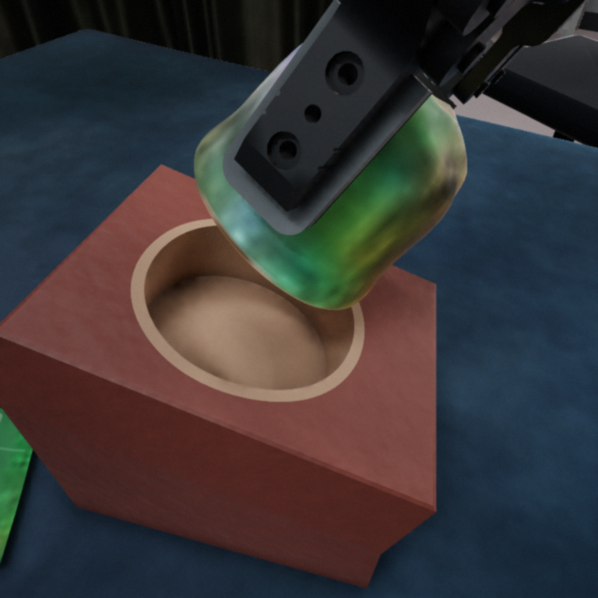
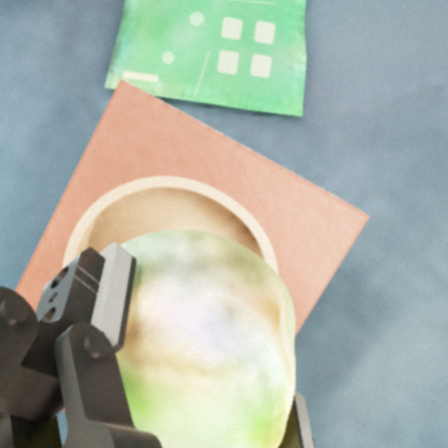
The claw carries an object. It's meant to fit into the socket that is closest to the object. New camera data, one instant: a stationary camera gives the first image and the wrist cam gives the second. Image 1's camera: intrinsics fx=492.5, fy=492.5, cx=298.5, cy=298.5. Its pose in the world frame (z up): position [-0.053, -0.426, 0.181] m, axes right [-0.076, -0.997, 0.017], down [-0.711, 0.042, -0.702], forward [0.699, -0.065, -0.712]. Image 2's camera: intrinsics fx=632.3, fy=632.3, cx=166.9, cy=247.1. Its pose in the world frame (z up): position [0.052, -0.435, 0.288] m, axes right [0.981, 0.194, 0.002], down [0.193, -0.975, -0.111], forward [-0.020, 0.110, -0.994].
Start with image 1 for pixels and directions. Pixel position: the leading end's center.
[280, 224]
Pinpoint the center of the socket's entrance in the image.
[256, 296]
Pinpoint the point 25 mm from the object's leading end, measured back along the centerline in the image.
[345, 161]
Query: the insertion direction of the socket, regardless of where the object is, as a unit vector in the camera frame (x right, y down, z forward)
[-0.34, 0.68, 0.65]
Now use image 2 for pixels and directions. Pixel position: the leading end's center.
[187, 309]
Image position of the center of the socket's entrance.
[168, 282]
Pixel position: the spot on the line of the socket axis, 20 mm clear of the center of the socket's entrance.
[165, 300]
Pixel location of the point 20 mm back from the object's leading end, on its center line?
[182, 357]
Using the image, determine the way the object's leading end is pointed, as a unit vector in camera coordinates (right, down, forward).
[0.09, -0.57, 0.82]
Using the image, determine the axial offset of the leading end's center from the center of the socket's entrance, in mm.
22.2
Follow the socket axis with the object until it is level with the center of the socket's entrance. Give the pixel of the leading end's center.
[189, 289]
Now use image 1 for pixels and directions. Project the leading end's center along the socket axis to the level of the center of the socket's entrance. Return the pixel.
[258, 280]
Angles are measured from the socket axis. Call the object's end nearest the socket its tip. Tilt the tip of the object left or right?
Right
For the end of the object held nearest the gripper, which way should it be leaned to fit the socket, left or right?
left
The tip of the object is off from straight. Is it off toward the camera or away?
toward
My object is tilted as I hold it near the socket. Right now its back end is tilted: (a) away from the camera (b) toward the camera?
a
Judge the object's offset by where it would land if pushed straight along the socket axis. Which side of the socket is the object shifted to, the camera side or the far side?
The far side, 7.1 mm.
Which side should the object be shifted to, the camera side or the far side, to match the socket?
The camera side, 7.1 mm.
